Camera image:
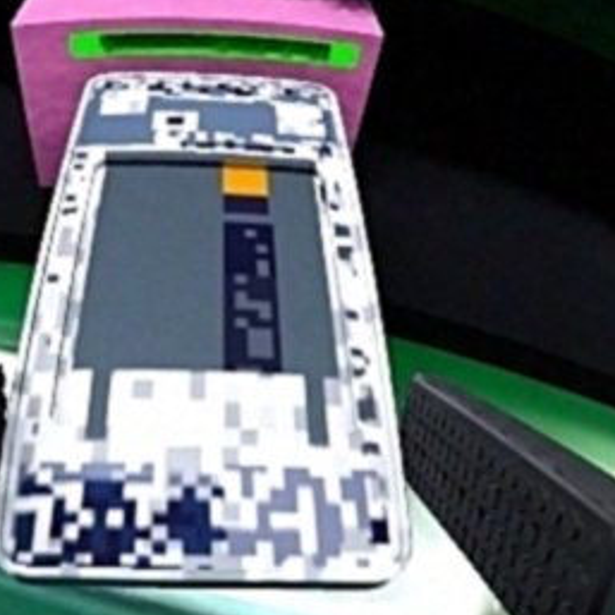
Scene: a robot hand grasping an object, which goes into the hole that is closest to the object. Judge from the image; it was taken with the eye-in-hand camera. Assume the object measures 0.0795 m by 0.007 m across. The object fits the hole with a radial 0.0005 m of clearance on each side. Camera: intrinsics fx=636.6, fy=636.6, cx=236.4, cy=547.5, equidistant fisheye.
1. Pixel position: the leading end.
(211, 82)

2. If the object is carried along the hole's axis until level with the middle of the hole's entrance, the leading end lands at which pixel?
(212, 52)

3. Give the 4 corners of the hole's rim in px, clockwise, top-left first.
(98, 34), (331, 44), (328, 62), (100, 53)

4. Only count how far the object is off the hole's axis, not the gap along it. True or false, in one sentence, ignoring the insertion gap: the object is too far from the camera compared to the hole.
True, it is too far from the camera.

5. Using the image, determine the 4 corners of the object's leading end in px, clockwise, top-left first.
(100, 72), (323, 83), (319, 99), (101, 89)

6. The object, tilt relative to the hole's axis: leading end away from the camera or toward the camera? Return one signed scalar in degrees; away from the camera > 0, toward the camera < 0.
0.1

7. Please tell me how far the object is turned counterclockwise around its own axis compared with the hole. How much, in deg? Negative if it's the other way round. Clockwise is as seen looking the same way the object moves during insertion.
-0.6

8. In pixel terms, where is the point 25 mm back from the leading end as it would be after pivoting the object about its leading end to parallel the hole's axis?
(210, 121)

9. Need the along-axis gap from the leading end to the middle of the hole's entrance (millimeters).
23

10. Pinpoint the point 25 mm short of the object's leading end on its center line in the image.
(210, 120)

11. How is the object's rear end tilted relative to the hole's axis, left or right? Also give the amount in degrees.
0.1° left

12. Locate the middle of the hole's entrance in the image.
(215, 43)

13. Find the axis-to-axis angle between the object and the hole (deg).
0.1
